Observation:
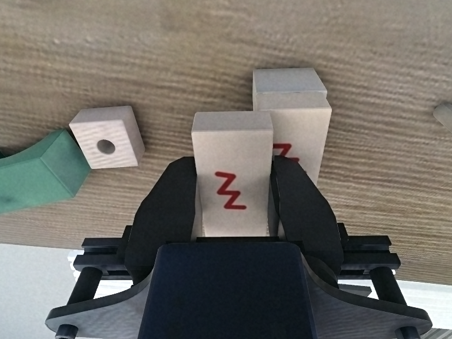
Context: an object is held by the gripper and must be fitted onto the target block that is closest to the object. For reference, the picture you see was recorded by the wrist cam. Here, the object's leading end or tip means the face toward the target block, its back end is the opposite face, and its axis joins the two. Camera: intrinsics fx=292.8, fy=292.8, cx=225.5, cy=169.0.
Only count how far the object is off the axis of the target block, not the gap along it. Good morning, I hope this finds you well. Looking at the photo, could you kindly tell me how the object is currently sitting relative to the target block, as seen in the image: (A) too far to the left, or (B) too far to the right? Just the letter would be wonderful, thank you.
A
